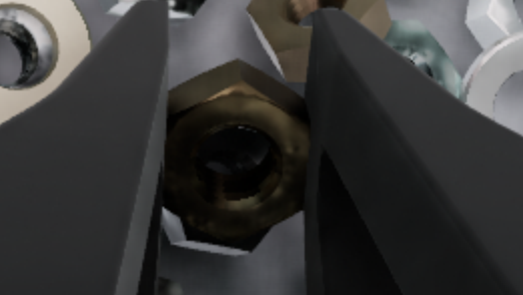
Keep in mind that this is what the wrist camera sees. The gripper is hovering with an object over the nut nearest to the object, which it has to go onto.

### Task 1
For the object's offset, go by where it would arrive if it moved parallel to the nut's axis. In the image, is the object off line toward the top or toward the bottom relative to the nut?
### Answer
Toward the top
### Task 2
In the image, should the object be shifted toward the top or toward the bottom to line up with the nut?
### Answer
Toward the bottom
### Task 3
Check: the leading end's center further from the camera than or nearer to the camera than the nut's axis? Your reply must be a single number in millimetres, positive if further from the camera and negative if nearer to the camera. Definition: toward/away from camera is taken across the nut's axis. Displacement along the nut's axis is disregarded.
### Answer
-1
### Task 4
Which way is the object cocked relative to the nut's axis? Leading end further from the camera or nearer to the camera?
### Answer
further
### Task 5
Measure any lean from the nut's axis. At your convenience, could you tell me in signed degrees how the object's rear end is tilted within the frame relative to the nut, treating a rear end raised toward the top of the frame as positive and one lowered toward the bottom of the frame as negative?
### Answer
-25°
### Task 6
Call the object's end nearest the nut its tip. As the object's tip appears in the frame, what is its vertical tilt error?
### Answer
Tip tilted up
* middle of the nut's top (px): [230, 186]
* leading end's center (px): [231, 136]
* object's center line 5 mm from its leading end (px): [234, 157]
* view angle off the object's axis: 24 degrees
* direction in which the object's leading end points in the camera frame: [-0.11, -0.39, 0.91]
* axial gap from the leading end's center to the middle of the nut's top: 6 mm
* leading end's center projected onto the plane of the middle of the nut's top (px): [210, 144]
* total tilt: 37 degrees
